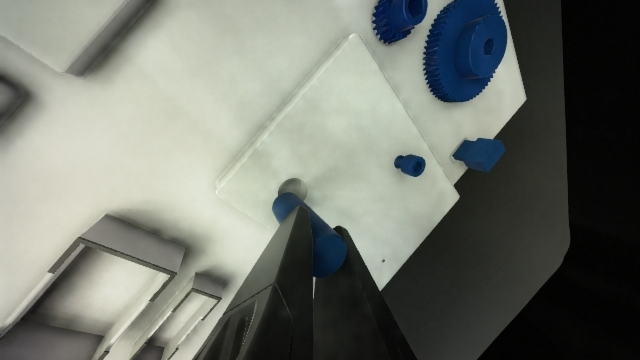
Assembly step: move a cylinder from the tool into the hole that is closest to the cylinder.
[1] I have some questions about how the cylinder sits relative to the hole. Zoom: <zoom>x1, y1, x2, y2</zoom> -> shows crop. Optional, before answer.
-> <zoom>220, 170, 360, 310</zoom>
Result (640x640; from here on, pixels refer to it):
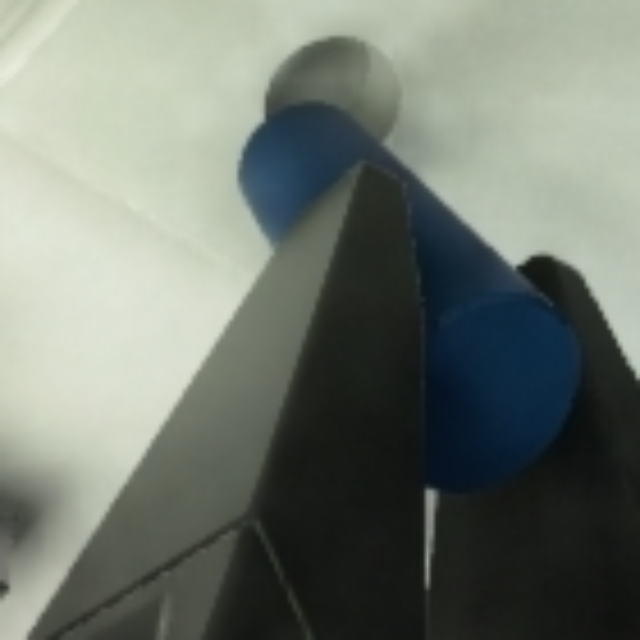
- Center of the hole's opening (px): (335, 104)
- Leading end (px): (305, 165)
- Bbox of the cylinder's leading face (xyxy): [237, 100, 369, 229]
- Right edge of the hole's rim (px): (401, 94)
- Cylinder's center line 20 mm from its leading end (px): (359, 234)
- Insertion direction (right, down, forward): [-0.37, -0.30, 0.88]
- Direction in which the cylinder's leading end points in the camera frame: [-0.41, -0.23, 0.88]
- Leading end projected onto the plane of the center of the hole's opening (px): (300, 156)

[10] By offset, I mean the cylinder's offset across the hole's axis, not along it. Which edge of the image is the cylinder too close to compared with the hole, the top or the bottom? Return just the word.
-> bottom

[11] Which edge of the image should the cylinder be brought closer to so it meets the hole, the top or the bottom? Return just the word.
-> top

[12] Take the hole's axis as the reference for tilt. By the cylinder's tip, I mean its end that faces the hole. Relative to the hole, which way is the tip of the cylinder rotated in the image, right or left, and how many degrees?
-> Left, 3 degrees

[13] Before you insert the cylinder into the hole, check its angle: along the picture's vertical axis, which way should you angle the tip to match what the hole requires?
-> Up

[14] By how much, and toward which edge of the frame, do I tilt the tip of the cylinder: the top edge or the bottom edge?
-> 4° toward the top edge
